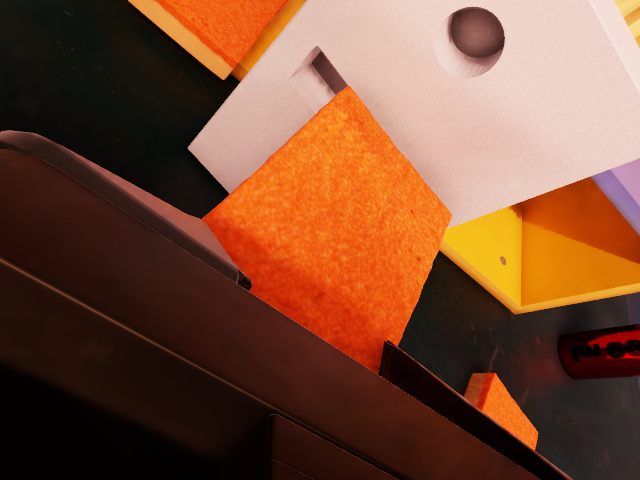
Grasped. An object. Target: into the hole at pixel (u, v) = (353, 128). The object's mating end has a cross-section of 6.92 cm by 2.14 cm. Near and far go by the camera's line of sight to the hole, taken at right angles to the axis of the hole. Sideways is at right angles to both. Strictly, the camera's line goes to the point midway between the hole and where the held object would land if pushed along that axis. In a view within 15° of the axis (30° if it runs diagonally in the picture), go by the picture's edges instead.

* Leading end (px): (386,164)
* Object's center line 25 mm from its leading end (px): (363,197)
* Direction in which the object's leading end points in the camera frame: [0.46, -0.62, 0.64]
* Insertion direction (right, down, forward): [0.46, -0.62, 0.63]
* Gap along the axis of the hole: 0.009 m
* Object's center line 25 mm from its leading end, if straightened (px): (363,198)
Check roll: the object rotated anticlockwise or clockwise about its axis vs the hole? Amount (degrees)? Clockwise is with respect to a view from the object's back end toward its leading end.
1° anticlockwise
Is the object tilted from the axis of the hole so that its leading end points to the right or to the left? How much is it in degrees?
0°
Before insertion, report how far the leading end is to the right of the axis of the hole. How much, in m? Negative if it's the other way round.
0.021
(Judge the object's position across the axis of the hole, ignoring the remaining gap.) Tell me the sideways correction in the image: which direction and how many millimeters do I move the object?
Left, 21 mm
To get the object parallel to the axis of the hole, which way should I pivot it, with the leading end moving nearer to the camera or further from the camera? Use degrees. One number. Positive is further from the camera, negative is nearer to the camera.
-1
